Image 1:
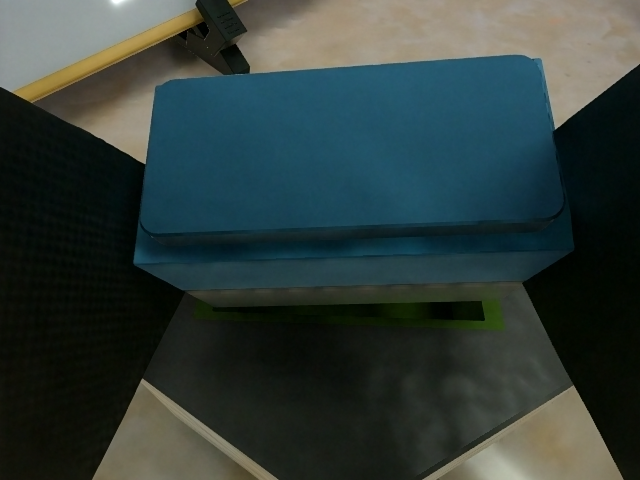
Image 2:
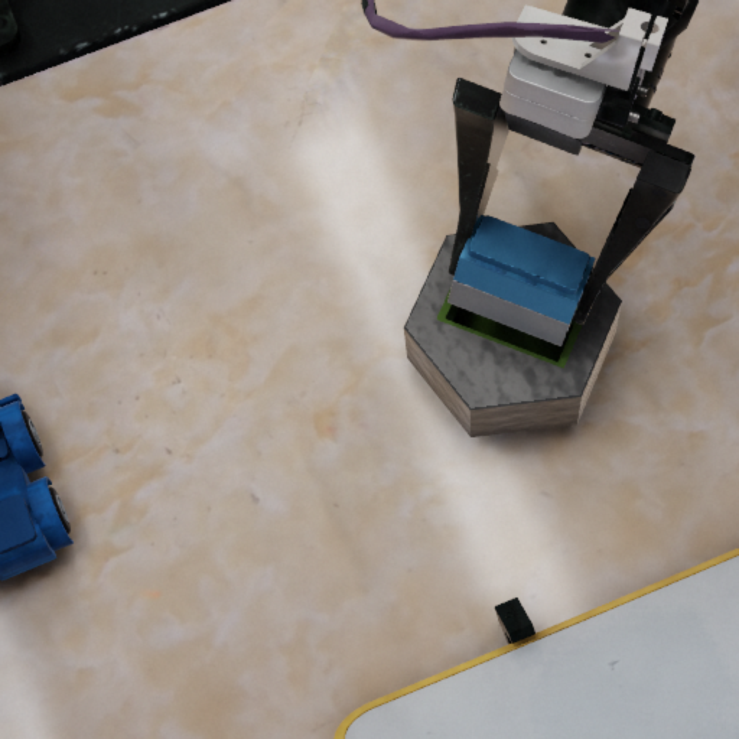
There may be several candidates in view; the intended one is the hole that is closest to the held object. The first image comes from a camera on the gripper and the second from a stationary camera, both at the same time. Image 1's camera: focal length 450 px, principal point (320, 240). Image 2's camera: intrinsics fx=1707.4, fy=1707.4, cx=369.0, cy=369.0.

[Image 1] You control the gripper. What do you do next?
Tilt the held object's upper end 3.1° right and 18.2° to the far side, pivoting on its lower end. Roll it 2.1° clockwise, as seen from its upper end. Shift the held object 1 mm left and 1 mm to the far side. Then slide it straight in.
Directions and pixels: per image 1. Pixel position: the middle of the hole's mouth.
(347, 258)
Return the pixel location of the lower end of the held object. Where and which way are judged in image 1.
(351, 236)
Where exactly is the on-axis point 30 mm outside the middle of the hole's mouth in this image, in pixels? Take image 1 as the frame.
(352, 176)
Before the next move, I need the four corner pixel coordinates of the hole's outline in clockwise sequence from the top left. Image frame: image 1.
(233, 207), (465, 212), (485, 321), (211, 311)
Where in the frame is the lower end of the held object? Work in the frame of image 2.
(513, 302)
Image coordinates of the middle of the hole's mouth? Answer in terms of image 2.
(512, 313)
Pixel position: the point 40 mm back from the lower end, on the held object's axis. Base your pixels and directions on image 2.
(528, 255)
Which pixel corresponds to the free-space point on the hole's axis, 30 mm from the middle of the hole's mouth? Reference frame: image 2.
(513, 292)
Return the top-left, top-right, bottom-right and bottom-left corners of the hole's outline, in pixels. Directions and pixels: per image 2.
(468, 266), (580, 309), (557, 362), (444, 318)
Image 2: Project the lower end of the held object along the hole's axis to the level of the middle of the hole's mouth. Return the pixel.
(512, 311)
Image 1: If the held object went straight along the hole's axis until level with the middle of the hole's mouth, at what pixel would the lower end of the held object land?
(349, 263)
